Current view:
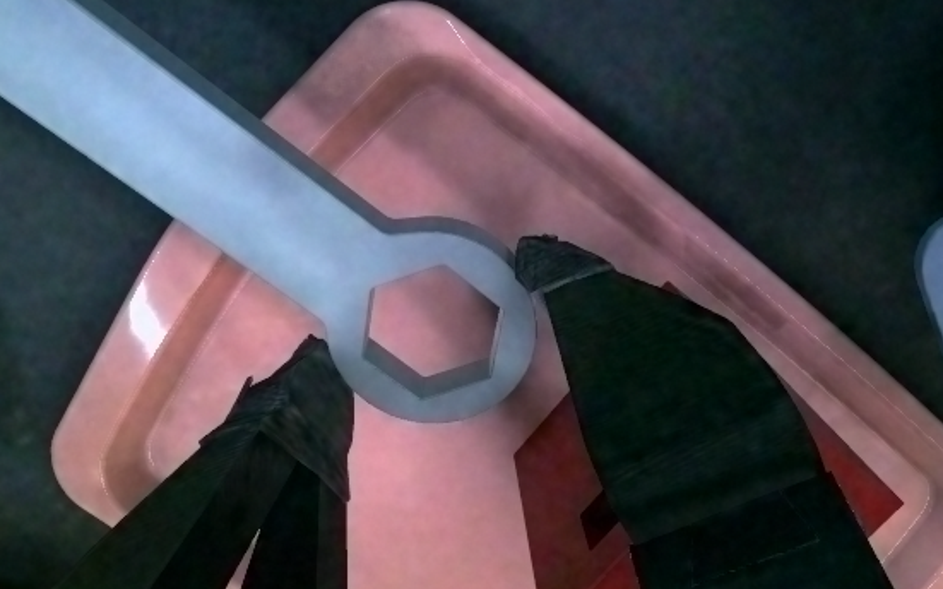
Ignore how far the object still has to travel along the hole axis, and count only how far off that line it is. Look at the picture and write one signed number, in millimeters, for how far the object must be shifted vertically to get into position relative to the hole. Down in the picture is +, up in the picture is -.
-2.2 mm
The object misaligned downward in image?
Yes
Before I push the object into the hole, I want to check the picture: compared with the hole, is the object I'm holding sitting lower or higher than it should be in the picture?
lower
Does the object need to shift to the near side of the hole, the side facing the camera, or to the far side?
near
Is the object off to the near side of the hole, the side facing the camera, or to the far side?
far
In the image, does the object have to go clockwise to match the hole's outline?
No.
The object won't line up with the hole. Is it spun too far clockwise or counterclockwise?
It's spun 6° too far clockwise.
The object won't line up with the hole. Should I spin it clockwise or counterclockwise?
Spin it 6° counterclockwise.
